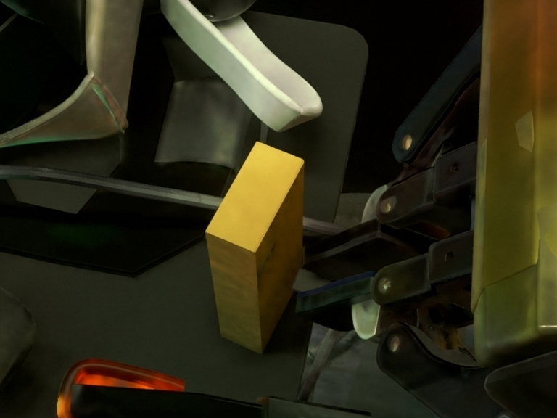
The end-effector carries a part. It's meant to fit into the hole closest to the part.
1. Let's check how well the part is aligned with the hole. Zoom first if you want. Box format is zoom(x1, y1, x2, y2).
zoom(240, 210, 340, 310)
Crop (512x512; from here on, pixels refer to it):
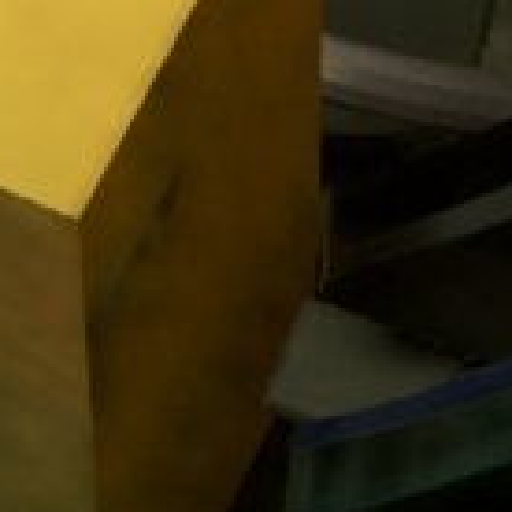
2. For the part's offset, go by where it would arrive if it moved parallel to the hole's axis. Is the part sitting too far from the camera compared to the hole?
Yes
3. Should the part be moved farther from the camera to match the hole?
No
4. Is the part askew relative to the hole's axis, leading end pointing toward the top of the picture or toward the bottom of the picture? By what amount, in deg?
Down, 2 degrees
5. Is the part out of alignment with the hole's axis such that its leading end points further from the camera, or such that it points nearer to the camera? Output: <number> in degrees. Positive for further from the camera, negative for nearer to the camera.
-8
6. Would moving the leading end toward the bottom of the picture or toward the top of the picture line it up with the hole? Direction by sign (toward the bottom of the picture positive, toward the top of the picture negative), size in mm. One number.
-3
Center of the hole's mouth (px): (145, 241)
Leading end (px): (280, 352)
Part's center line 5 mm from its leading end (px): (354, 379)
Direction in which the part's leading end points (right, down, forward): [-0.94, -0.35, 0.07]
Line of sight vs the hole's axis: 78 degrees
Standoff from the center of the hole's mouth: 9 mm
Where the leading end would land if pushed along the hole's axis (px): (151, 297)
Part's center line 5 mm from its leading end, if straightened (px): (352, 382)
